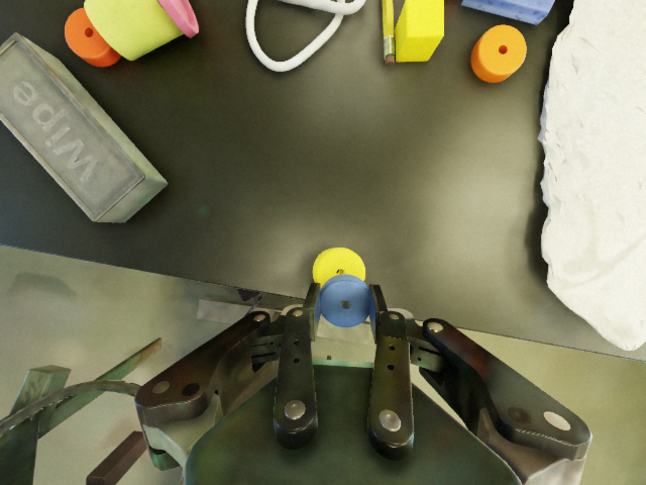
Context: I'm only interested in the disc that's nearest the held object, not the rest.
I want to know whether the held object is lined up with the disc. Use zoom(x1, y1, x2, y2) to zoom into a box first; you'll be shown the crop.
zoom(260, 220, 410, 370)
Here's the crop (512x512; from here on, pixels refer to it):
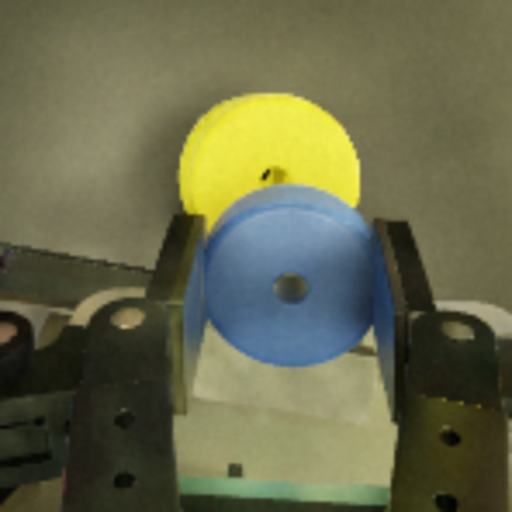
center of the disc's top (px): (275, 182)
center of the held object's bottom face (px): (290, 262)
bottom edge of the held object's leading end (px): (290, 340)
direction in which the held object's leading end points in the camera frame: [0.09, -0.25, 0.96]
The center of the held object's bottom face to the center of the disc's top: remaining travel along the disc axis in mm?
Unclear when looking along the axis: roughly 1 to 20 mm. A side view would help.
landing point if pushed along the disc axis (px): (288, 257)
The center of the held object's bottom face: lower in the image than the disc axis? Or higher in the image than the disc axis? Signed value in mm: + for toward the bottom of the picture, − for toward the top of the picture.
16.1
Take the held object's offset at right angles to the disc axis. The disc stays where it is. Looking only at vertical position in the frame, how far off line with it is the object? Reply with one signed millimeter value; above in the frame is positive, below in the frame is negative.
-16.1 mm
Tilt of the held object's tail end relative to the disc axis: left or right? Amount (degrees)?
left, 6 degrees
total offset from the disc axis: 16.3 mm
